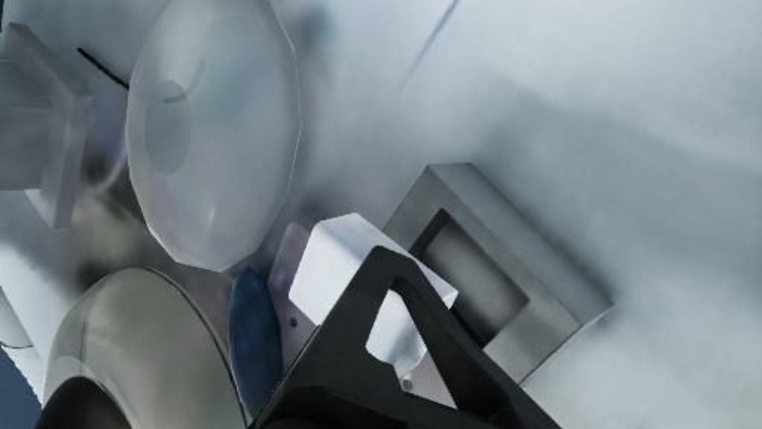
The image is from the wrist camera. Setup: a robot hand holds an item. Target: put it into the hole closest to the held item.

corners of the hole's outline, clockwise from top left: (442, 205), (530, 300), (471, 360), (395, 268)
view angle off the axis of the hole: 34 degrees
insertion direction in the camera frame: [0.64, -0.09, 0.77]
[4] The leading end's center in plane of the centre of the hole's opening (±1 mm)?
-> no
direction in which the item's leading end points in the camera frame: [0.60, -0.17, 0.78]
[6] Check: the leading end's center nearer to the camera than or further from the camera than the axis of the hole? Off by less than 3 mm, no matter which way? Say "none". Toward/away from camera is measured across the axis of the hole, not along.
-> further
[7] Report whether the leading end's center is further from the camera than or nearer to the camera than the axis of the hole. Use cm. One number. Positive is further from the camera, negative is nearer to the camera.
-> 1.0
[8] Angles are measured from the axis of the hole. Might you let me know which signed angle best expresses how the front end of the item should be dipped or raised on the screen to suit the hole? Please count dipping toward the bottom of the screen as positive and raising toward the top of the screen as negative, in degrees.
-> +5°
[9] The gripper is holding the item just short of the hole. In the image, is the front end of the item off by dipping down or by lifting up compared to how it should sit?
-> up
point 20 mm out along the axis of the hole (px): (425, 293)
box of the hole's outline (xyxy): [395, 205, 530, 360]
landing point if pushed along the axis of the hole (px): (431, 273)
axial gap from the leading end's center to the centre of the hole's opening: 2.6 cm
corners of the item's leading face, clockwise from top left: (358, 210), (459, 290), (419, 363), (328, 282)
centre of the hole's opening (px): (457, 282)
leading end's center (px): (388, 286)
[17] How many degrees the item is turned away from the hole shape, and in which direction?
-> 10° counterclockwise
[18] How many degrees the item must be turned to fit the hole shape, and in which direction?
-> 10° clockwise
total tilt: 5 degrees
